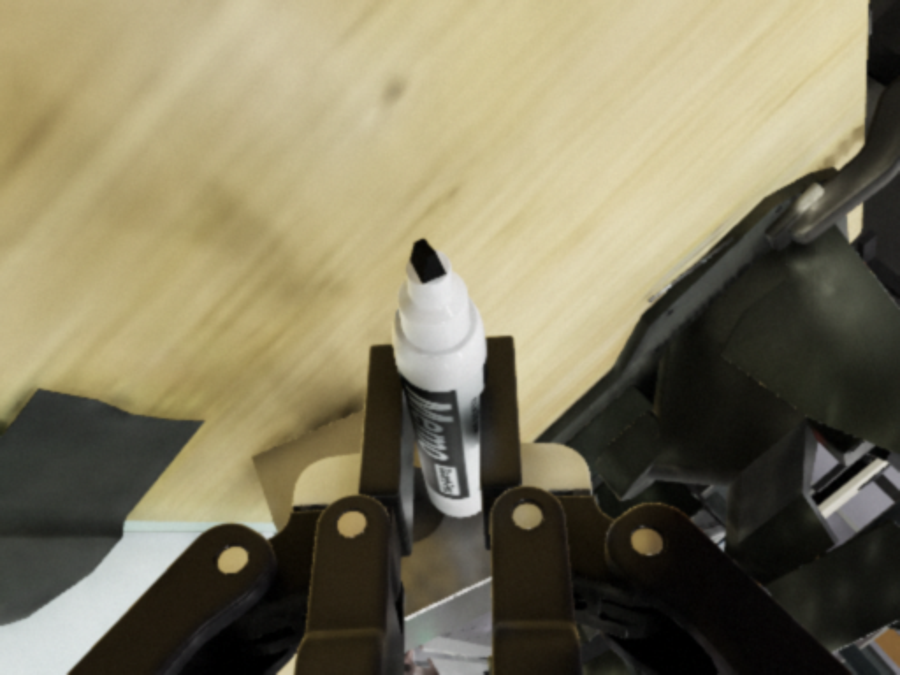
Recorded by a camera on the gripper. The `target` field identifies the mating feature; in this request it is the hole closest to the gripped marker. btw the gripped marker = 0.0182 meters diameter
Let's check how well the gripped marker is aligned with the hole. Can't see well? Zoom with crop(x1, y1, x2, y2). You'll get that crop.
crop(310, 340, 610, 640)
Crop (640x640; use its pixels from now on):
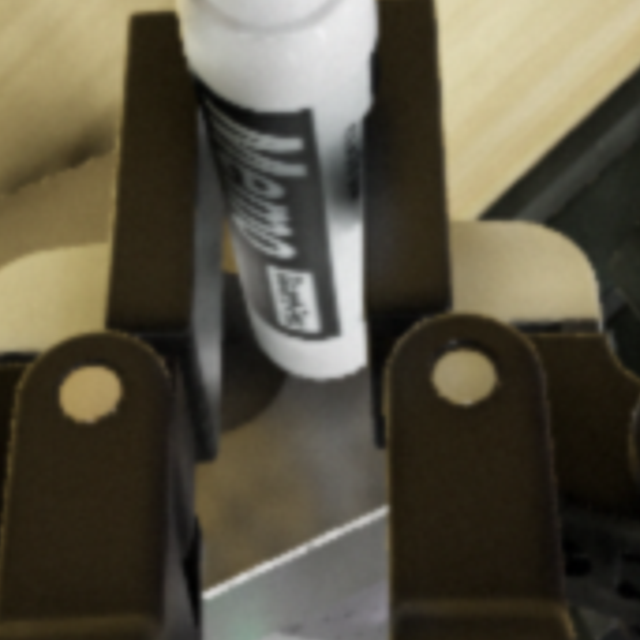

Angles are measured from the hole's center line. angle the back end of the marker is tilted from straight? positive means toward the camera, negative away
+4°

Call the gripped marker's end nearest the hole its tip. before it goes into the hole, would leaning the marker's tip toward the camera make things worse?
no

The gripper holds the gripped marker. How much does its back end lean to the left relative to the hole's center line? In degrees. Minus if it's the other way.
1

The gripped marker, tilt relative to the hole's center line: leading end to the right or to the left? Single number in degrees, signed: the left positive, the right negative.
-1

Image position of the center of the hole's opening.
(205, 350)

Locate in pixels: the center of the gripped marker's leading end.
(322, 309)

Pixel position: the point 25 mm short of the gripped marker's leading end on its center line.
(312, 244)

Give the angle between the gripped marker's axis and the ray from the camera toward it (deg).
17°

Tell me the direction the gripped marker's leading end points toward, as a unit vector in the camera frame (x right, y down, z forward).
[0.06, 0.46, 0.88]

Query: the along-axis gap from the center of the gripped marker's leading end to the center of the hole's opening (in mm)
7.8 mm
